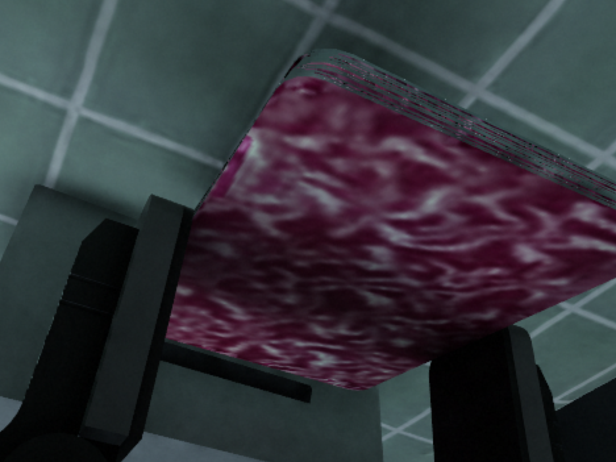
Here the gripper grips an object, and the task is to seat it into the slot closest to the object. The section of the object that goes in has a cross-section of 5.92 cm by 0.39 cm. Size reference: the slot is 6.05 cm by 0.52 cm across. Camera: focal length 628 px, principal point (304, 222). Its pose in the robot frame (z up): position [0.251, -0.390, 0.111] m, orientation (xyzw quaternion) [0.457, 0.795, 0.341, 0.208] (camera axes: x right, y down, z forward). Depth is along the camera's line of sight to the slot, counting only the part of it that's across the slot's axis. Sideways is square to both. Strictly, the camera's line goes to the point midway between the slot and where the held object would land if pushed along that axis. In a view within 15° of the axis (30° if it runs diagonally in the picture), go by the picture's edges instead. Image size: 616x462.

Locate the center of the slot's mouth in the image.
(205, 363)

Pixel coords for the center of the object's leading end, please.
(248, 353)

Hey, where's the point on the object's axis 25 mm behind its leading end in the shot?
(294, 319)

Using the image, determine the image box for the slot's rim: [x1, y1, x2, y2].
[82, 318, 311, 404]

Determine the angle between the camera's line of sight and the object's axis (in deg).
26.6

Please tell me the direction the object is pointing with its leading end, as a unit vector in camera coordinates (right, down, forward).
[-0.44, 0.43, 0.79]

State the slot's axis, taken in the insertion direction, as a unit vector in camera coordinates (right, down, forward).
[-0.50, 0.58, 0.64]

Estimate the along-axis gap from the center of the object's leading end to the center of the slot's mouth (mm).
15.7

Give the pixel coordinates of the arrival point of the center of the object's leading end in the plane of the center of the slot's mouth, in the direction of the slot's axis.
(220, 382)

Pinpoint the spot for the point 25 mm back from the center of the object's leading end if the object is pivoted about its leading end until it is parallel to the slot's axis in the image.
(302, 297)

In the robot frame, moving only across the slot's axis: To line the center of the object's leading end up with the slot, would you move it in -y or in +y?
-y

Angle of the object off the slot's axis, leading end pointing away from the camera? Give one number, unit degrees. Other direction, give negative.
11.9

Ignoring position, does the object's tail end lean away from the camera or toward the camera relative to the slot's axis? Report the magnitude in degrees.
11.9° toward

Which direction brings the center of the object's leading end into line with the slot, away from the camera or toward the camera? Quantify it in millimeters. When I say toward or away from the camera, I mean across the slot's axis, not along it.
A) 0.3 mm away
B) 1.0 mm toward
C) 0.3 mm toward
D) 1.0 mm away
D

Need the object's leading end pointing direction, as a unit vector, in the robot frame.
[0.98, 0.05, -0.21]

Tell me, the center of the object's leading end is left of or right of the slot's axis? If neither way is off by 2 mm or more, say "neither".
Right

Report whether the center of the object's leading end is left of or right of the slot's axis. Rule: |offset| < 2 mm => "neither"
Right

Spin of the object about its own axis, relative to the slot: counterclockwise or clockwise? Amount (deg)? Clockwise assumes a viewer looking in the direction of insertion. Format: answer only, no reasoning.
0.3° clockwise

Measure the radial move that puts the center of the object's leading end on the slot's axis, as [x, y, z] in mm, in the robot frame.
[0.0, -4.3, -3.8]
